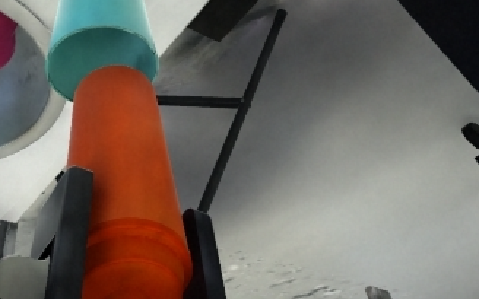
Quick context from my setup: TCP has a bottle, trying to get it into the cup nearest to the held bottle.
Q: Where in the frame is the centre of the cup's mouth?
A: (102, 69)
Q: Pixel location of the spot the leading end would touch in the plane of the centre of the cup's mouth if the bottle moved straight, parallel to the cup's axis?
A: (114, 83)
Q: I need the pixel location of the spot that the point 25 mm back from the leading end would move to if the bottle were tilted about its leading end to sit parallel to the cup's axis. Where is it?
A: (117, 150)
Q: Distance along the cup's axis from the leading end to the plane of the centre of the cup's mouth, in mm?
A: 9.5 mm
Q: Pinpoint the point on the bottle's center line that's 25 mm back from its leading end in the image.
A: (117, 136)
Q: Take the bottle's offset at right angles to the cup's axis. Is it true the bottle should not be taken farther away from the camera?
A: Yes
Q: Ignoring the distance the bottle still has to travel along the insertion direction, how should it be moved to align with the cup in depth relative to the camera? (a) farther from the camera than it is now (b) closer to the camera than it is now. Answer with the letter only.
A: b
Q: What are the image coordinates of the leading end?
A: (115, 99)
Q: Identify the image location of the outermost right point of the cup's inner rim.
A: (156, 67)
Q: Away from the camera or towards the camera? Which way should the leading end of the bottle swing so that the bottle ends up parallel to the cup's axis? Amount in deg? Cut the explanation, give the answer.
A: 16° towards
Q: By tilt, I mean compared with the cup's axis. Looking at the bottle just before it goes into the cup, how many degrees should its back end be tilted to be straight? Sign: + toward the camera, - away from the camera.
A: -16°
